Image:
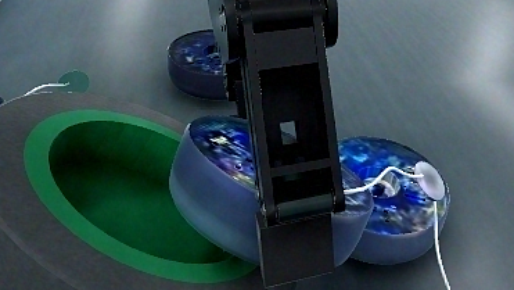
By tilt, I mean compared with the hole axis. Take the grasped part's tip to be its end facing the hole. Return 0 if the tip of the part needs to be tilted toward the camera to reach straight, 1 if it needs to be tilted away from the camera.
1

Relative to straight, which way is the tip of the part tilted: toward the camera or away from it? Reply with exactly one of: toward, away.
toward

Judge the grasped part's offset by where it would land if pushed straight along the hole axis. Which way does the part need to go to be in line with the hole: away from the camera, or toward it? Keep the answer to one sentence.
It needs to go toward the camera.

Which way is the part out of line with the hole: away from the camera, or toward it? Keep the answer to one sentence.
It is out of line away from the camera.

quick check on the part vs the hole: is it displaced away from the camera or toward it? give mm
away from the camera, 7 mm

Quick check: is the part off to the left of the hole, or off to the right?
It's off to the right.

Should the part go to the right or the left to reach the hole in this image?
The left

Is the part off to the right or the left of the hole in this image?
The right

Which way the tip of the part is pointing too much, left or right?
It points too much to the right.
